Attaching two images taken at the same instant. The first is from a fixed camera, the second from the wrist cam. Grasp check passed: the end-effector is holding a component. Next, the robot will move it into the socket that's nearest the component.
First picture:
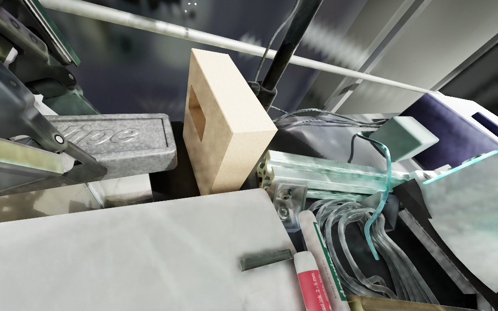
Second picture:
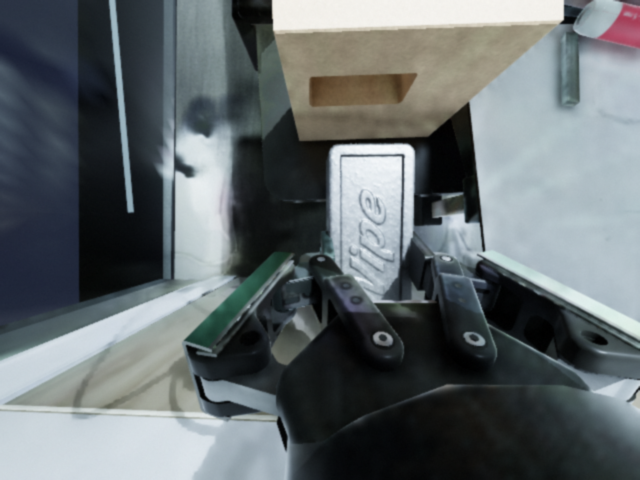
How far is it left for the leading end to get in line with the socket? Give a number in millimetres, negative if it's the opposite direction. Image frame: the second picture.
3.9
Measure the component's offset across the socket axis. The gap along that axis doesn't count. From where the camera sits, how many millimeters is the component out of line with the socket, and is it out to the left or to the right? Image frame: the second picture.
3.9 mm, to the right
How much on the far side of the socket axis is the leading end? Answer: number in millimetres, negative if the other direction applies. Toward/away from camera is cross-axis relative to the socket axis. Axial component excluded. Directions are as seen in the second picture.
28.4
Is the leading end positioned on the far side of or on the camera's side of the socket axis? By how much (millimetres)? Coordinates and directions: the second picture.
Far side, 28.4 mm
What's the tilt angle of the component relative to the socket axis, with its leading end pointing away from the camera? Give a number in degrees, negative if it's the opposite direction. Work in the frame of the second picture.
-2
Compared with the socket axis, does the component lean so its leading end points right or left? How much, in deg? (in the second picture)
Right, 2°
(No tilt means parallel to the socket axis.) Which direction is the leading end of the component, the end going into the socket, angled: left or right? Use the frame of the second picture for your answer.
right
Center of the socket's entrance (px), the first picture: [196, 113]
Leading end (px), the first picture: [174, 140]
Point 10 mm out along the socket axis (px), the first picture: [185, 113]
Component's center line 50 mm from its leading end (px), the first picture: [111, 145]
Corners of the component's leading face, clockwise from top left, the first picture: [170, 114], [178, 150], [178, 167], [170, 133]
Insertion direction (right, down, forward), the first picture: [0.85, -0.13, 0.51]
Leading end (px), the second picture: [367, 148]
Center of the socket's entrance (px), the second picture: [358, 91]
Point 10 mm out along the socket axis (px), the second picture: [359, 111]
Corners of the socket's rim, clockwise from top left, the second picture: [307, 76], [420, 72], [400, 103], [309, 106]
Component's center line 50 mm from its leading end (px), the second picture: [366, 227]
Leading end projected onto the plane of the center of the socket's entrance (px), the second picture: [366, 114]
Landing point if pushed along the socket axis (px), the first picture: [195, 138]
